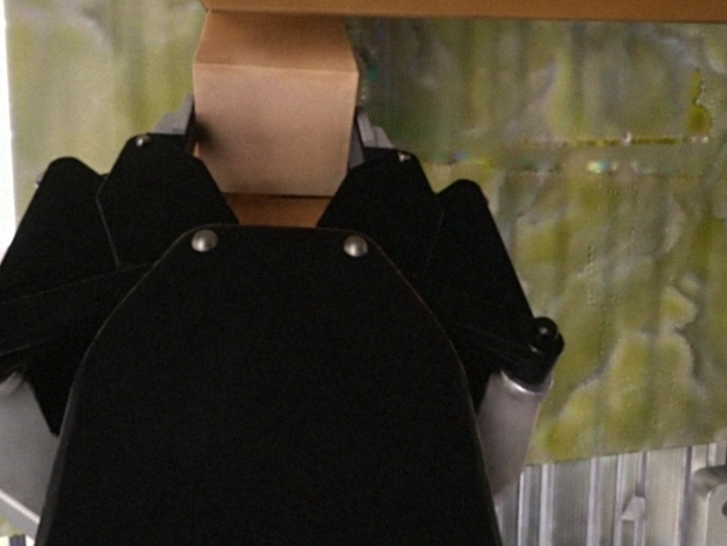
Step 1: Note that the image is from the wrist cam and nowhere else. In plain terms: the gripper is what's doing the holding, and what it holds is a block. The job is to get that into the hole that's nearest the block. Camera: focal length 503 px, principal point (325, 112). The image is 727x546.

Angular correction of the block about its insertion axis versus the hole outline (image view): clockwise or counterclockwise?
counterclockwise
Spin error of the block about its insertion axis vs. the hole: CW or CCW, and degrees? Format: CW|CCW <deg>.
CW 3
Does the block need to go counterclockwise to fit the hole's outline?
Yes
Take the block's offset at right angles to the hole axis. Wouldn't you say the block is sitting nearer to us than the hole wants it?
Yes
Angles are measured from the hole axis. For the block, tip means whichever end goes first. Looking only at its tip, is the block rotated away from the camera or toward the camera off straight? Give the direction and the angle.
Away from the camera, 9°
